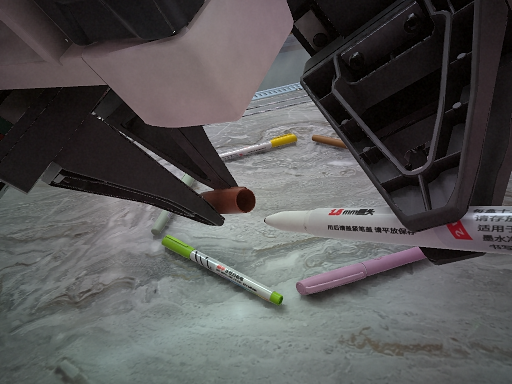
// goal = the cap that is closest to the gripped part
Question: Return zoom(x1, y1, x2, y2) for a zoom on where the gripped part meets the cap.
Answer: zoom(200, 150, 310, 260)
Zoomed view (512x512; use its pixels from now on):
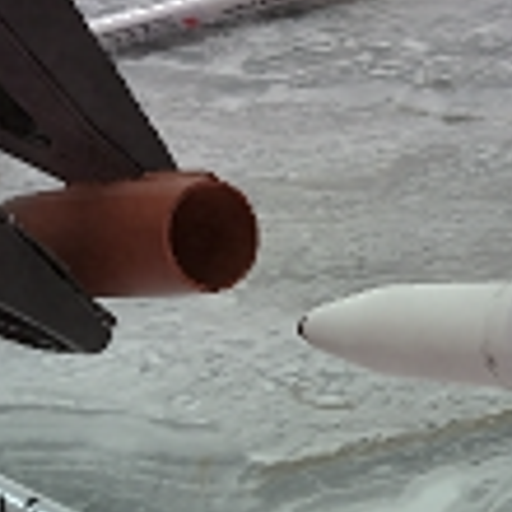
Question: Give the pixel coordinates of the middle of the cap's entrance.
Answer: [213, 235]
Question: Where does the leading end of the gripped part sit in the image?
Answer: [302, 327]
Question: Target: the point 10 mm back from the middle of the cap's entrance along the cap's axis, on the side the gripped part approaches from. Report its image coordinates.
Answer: [274, 232]
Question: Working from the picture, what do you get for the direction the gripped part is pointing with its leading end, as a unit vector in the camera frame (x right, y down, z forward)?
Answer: [-0.57, 0.05, 0.82]
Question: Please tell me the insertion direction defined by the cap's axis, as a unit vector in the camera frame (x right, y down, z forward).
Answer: [-0.56, 0.05, 0.82]
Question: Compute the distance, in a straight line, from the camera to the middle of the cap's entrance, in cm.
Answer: 14.9 cm
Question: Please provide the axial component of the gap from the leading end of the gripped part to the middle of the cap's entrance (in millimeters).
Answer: 7.4
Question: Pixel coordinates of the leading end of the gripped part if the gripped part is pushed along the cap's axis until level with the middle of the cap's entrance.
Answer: [256, 326]
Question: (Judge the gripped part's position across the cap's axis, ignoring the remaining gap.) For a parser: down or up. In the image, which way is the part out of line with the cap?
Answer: down
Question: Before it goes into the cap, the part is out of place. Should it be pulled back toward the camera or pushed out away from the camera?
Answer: Pulled back
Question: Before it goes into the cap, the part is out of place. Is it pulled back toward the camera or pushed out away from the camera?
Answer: Pushed out
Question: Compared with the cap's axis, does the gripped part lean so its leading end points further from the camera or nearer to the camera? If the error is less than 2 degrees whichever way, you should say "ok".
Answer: ok
